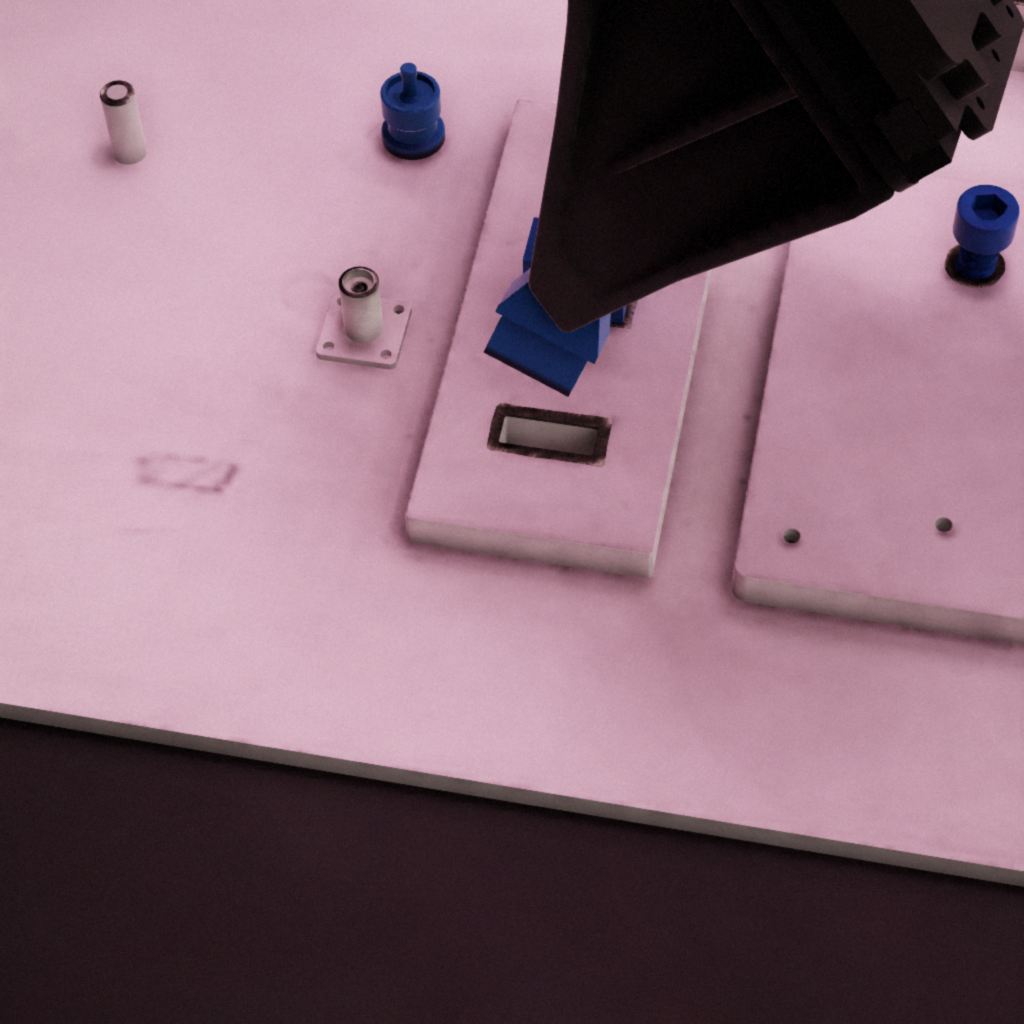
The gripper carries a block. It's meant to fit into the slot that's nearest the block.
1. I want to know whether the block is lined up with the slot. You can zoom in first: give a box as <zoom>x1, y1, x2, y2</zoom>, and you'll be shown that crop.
<zoom>420, 280, 640, 500</zoom>
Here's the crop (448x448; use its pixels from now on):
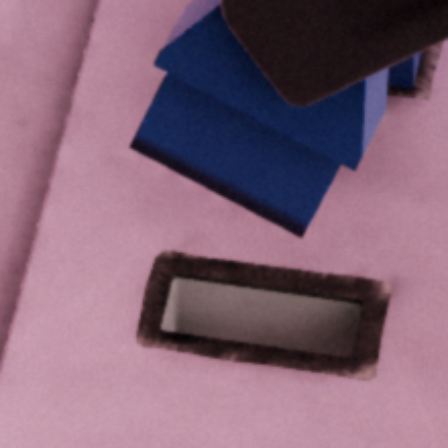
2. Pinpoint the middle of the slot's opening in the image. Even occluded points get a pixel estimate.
(261, 314)
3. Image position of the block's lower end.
(224, 176)
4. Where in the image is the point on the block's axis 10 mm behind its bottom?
(265, 97)
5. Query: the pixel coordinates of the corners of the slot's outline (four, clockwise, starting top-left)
(172, 271), (364, 299), (351, 358), (158, 330)
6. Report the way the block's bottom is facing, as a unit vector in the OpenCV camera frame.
[-0.38, 0.70, 0.60]
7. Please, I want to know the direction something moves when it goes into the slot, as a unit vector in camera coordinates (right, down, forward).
[0.02, 0.57, 0.82]
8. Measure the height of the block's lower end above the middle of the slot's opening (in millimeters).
23
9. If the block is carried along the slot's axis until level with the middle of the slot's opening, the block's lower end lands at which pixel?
(227, 322)
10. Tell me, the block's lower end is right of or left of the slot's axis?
Left
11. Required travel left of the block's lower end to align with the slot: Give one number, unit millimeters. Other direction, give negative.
-3
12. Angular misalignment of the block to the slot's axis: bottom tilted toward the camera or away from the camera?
Toward
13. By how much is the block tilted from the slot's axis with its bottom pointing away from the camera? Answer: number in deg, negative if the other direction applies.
-14
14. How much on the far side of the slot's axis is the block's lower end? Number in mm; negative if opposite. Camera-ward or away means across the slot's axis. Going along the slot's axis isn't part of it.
-1
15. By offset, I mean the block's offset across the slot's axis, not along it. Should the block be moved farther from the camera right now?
Yes
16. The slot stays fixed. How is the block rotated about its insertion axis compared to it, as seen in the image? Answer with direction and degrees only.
clockwise 9 degrees
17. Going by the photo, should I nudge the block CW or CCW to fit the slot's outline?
Nudge it 9° CCW.
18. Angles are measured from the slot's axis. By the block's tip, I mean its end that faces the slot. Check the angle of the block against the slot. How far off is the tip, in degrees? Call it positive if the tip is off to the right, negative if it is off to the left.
-23°
